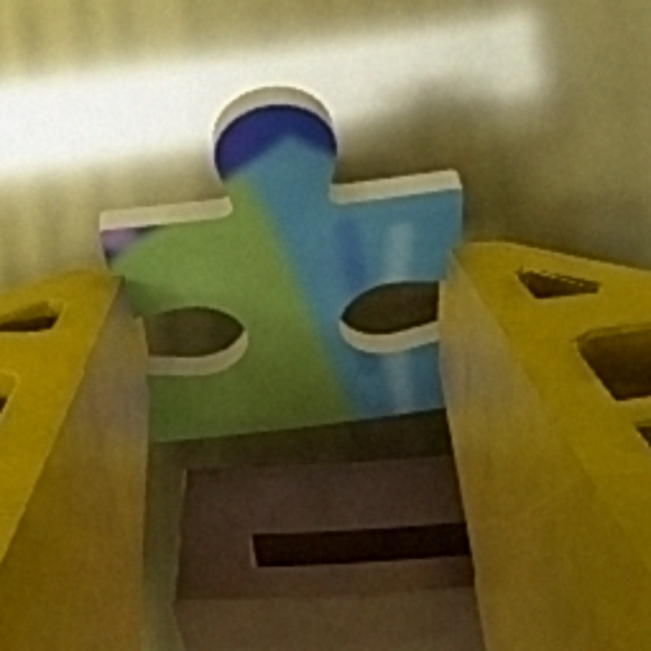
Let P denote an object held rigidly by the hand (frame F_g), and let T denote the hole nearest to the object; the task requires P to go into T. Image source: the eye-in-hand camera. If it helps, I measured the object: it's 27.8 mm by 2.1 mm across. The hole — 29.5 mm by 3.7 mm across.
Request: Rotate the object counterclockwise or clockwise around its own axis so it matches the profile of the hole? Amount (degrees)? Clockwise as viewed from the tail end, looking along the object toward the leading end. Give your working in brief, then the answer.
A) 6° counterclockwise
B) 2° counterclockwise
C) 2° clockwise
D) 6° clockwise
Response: Across its leading end, its midline runs from x=154, y=433 to x=448, y=397
Matched to the hole, that would run from x=154, y=421 to x=450, y=409
So it's rolled about 6° counterclockwise
Final answer: D

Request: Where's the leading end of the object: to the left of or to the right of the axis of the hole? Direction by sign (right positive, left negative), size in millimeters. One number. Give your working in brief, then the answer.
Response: Leading end at x=301, y=418, hole at x=418, y=542
Gap along the axis ≈ 3.3 mm
Pushed straight in, it lands at x=304, y=439
Its miss has a component of 108.1 px left
Scale that way ≈ 10.97 px/mm
Offset = 108.1 / 10.97 = 9.9 mm
Final answer: -9.9

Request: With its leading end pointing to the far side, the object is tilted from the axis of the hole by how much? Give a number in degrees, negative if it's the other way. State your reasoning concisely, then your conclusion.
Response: If it were straight, the object would be seen about 40° from end-on
It's seen about 34° from end-on
Its tail end leans 40 - 34 = 6° to the near side, so its leading end points to the far side
Final answer: 6

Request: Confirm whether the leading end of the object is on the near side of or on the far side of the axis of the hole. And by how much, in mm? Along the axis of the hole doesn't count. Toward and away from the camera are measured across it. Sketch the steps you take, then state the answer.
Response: Leading end at x=301, y=418, hole at x=418, y=542
Gap along the axis ≈ 3.3 mm
Pushed straight in, it lands at x=304, y=439
Its miss has a component of 110.3 px to the far side
Scale that way ≈ 8.53 px/mm
Offset = 110.3 / 8.53 = 12.9 mm
Final answer: Far side, 12.9 mm

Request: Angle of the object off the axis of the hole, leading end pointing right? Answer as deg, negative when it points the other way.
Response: -1

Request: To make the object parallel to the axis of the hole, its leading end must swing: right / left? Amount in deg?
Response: Right, 1°

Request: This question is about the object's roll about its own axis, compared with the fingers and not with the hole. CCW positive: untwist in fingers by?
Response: -3°

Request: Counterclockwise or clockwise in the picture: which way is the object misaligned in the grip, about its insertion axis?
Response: counterclockwise

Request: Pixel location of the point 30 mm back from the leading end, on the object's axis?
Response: x=279, y=194

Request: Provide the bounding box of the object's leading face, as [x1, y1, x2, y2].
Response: [153, 389, 450, 442]

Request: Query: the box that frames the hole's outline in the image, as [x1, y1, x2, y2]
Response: [249, 509, 587, 567]
